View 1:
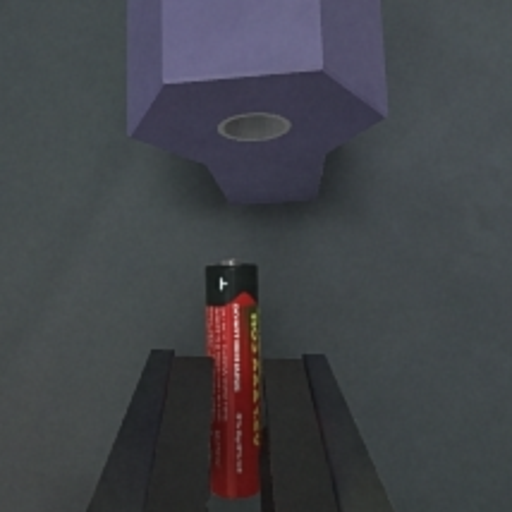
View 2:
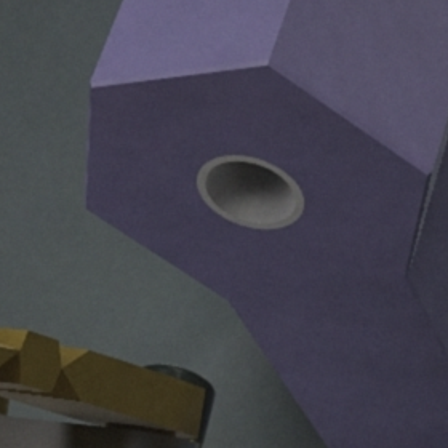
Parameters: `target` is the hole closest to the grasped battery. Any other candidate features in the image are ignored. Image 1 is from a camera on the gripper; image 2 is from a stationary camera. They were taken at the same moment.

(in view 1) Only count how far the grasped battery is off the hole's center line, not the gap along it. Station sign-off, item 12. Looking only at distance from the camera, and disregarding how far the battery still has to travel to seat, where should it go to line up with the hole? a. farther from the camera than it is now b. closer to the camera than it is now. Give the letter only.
b
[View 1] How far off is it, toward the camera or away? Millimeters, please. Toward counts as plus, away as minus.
-6.1 mm
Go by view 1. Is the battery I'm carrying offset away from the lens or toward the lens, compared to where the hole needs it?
It's offset away from the lens.
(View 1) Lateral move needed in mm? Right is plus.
5.1 mm
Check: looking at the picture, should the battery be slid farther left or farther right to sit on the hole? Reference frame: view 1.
Farther right
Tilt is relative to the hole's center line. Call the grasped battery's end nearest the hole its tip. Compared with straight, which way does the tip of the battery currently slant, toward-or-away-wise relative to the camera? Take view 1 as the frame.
Toward the camera
